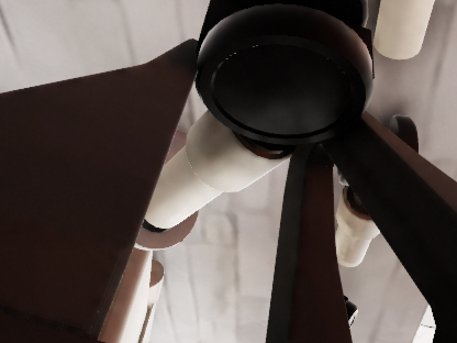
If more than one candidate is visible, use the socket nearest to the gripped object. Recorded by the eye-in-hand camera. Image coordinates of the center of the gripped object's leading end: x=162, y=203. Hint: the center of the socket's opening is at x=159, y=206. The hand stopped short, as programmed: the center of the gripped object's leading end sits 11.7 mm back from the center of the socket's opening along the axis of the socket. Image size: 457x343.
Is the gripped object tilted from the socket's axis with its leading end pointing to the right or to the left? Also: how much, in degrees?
Left, 16 degrees

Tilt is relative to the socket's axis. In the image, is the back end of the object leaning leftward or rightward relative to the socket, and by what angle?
Rightward, 16°

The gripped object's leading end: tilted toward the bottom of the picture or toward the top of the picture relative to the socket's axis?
Down

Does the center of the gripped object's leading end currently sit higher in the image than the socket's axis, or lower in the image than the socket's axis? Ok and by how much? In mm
Lower, 0.1 mm
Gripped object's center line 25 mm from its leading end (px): x=199, y=172
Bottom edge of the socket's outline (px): x=157, y=232
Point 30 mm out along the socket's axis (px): x=170, y=196
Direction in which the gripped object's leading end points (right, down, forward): [-0.50, 0.51, 0.70]
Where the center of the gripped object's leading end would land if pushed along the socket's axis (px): x=158, y=206
